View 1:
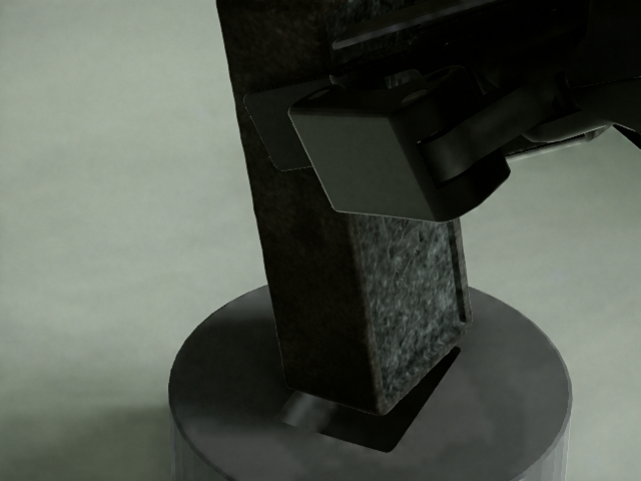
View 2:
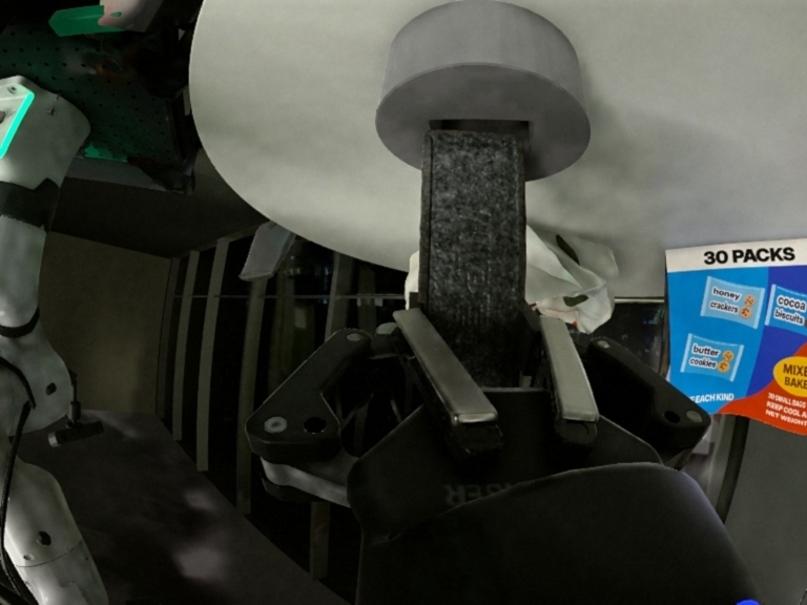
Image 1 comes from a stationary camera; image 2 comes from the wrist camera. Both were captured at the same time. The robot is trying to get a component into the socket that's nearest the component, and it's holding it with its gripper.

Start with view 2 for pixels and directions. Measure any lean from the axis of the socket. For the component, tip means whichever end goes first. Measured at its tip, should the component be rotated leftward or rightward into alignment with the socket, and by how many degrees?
Rightward, 3.0°

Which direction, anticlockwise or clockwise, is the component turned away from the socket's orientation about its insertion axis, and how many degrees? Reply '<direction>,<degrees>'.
clockwise,10.5

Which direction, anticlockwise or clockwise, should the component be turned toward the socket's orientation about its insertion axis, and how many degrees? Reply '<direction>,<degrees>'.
anticlockwise,10.5

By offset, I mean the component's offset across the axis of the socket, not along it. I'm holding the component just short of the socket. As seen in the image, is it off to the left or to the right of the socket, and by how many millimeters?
To the left, 6.2 mm

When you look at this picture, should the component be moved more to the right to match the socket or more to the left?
right

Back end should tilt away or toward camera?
toward

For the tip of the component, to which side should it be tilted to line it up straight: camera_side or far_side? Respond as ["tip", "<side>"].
["tip", "far_side"]

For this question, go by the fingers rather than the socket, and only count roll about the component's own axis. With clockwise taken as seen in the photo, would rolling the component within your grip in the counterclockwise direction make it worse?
Yes
